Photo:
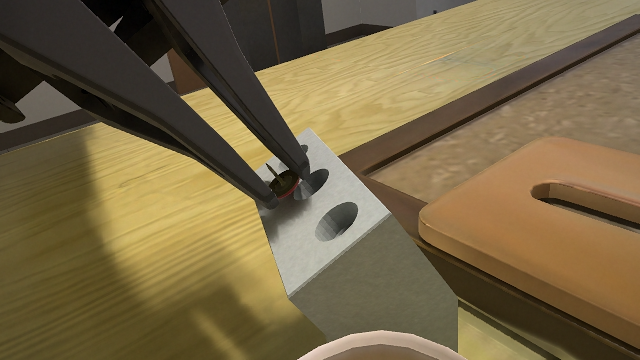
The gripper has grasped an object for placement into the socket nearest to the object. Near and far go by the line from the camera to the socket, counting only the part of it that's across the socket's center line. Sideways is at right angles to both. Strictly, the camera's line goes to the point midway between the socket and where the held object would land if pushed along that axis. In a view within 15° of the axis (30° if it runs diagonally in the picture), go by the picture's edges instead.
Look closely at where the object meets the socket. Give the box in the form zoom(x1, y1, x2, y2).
zoom(230, 120, 350, 240)
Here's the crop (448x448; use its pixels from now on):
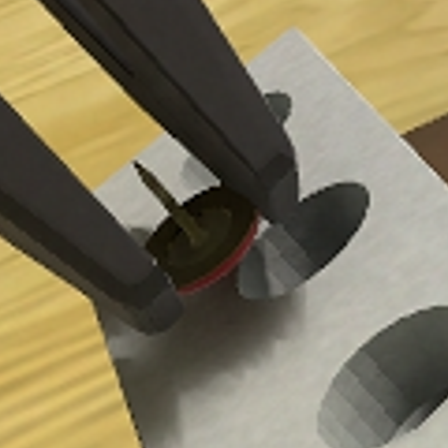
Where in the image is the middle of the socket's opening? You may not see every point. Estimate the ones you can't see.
(302, 239)
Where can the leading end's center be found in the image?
(215, 256)
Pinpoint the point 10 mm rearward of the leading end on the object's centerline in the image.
(139, 168)
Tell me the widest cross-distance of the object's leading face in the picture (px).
133
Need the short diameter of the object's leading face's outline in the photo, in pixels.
69
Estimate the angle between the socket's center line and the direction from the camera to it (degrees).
65
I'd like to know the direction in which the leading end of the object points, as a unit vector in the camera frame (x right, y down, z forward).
[0.52, 0.66, 0.55]
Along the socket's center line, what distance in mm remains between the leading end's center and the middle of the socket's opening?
3.1 mm
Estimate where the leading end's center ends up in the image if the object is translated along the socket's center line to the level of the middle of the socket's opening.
(239, 283)
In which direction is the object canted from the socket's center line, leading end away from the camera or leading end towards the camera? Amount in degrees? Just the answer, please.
8 degrees away
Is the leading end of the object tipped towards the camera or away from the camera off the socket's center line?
Away
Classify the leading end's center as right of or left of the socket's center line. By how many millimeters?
5.9 mm left
